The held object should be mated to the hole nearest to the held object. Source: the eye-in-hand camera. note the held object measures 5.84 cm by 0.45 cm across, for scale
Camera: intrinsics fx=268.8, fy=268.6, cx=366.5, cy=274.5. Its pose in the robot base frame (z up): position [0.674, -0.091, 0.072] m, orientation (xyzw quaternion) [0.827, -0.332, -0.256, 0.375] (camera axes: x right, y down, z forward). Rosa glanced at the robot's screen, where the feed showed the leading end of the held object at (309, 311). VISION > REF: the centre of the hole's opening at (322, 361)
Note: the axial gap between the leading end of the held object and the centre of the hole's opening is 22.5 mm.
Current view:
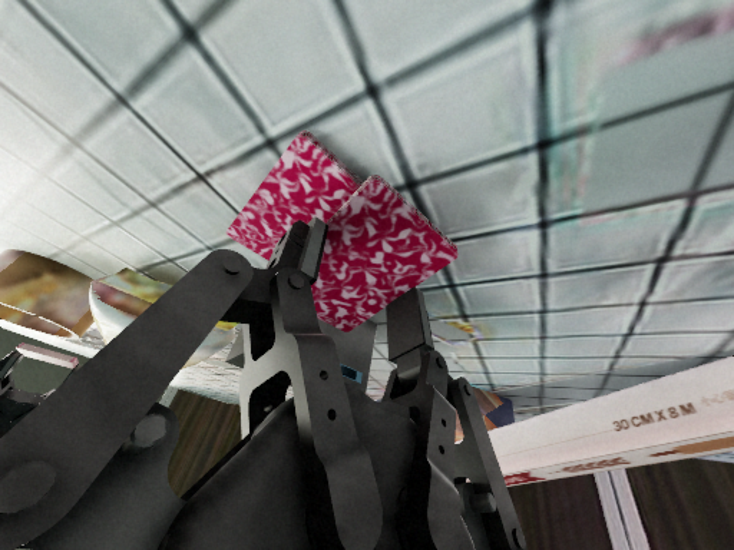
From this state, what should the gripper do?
Tilt the held object's rear end 11 deg toward the bottom of the picture and 9 deg nearer to the camera, pivoting on its leading end. Shift the held object 33 mm toward the bottom of the picture and 12 mm further from the camera. Then push it straight in.

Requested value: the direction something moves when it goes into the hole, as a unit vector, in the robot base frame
[-1.00, 0.00, 0.00]

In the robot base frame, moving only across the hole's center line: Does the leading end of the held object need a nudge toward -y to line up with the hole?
Yes

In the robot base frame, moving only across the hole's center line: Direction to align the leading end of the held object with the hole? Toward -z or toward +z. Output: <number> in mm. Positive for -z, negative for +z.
-17

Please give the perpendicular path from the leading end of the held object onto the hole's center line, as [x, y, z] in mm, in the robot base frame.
[0.0, -30.4, 16.8]

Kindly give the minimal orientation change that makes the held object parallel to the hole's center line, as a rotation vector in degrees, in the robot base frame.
[0, -14, 0]

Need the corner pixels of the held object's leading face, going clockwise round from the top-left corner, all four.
(269, 287), (346, 327), (345, 332), (267, 293)

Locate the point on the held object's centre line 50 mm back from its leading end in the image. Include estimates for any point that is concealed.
(364, 265)

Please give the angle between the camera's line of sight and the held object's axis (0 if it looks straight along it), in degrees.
45 deg

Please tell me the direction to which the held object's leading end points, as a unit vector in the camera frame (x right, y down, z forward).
[-0.67, 0.54, 0.51]

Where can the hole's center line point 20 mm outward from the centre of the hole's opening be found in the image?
(340, 356)

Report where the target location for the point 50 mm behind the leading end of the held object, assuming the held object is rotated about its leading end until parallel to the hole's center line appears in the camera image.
(362, 283)

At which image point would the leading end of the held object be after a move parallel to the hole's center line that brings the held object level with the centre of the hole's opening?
(292, 320)

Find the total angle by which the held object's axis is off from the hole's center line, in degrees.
14 deg
